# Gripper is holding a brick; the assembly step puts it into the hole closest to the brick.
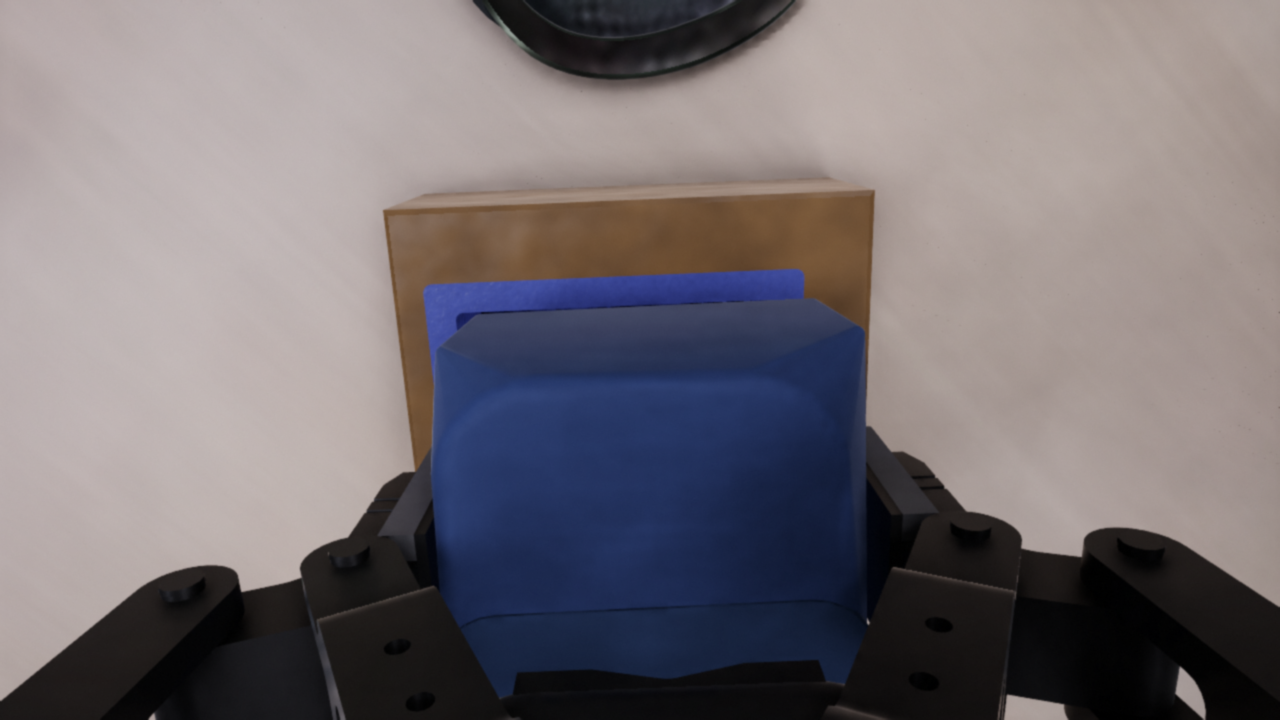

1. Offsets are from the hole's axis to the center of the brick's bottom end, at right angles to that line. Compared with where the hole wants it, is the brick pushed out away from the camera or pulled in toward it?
Pulled in

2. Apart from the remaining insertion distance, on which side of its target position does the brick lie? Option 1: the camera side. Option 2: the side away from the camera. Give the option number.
1

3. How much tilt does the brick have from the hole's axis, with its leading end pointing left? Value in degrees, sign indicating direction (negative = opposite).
-1

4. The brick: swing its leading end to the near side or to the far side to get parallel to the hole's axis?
Near side

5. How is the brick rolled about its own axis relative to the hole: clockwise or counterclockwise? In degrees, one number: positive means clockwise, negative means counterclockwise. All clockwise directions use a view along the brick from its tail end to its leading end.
0
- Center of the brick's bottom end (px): [653, 473]
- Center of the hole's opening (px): [622, 457]
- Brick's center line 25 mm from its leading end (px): [657, 525]
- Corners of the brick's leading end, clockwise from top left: [472, 313], [818, 297], [818, 619], [501, 635]
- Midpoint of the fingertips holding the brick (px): [653, 487]
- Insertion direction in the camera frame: [-0.03, -0.28, 0.96]
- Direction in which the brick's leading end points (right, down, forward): [-0.01, -0.21, 0.98]
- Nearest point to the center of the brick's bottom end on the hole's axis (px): [623, 494]
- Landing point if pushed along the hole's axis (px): [649, 438]
